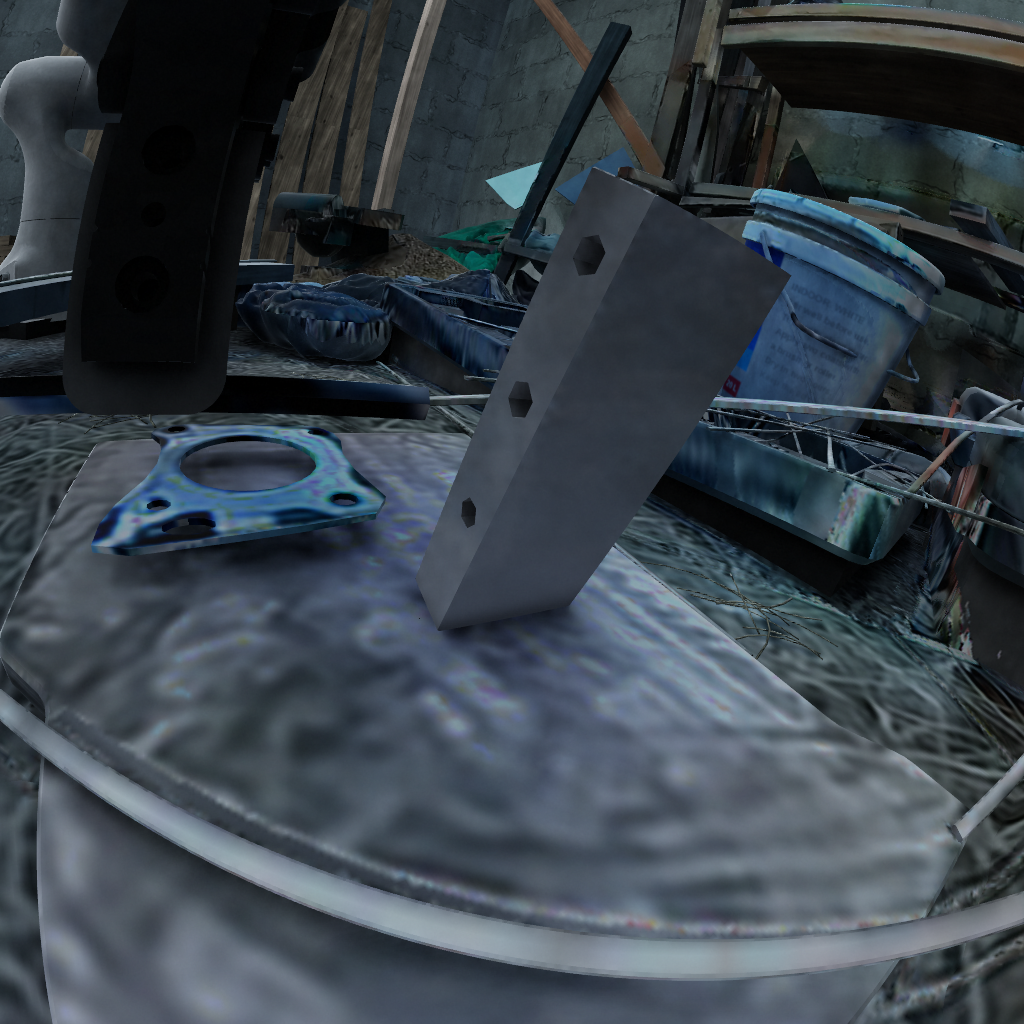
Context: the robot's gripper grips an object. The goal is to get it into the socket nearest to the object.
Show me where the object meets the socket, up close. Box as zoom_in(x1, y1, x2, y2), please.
zoom_in(200, 230, 570, 600)
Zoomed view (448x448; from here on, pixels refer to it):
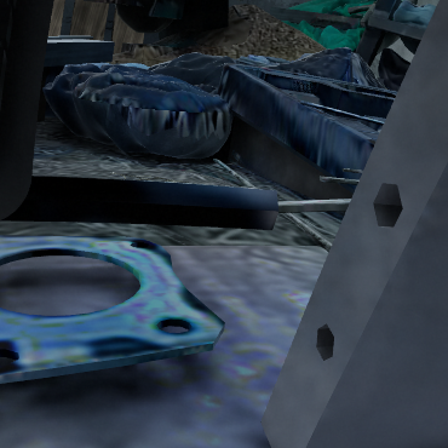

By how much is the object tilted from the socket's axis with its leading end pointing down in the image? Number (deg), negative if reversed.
1

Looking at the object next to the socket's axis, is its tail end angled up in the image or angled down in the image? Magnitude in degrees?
Up, 1 deg

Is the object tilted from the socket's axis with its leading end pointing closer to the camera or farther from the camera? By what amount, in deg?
Closer, 3 deg

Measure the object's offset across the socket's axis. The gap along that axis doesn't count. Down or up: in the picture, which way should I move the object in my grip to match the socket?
up

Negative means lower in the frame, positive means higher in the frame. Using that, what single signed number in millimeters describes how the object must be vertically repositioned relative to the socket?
+1.6 mm

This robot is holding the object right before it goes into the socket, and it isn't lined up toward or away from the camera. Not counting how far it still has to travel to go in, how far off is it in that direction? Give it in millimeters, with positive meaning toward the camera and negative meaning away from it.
-0.9 mm
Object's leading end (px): [270, 209]
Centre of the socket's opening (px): [387, 205]
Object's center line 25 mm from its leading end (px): [78, 199]
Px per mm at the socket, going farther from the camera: 4.0
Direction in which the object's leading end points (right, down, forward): [0.85, -0.02, 0.53]
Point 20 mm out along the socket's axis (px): [259, 196]
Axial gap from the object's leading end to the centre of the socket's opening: 18.0 mm
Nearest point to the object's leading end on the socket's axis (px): [273, 197]
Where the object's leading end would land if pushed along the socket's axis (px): [383, 216]
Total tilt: 3 deg
